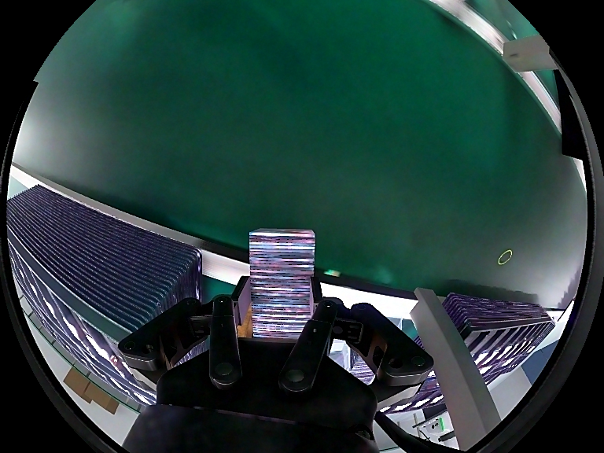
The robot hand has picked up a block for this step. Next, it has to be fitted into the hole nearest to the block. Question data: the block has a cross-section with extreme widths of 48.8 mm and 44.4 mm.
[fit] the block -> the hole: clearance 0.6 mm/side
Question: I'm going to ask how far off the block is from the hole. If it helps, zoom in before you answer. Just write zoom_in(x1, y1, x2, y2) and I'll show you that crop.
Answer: zoom_in(160, 180, 390, 410)
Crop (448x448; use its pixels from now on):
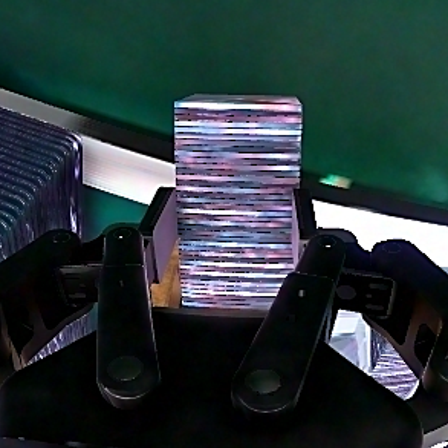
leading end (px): [240, 283]
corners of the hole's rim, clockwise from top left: [177, 267], [270, 272], [268, 345], [160, 337]
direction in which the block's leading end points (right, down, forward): [-0.02, 1.00, 0.06]
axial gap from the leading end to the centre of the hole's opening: 12.2 mm
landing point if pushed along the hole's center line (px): [241, 298]
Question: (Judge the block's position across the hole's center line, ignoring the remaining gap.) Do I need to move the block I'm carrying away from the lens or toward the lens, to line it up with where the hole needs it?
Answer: I need to move it toward the lens.
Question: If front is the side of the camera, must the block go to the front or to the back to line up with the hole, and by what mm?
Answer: To the front, 3.1 mm.
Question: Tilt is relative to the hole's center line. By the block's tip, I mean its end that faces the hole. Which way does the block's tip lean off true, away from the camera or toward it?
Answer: Toward
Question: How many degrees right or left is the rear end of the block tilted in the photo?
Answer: 2° right.
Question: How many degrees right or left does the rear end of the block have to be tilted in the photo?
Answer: 2° left.
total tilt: 21 deg
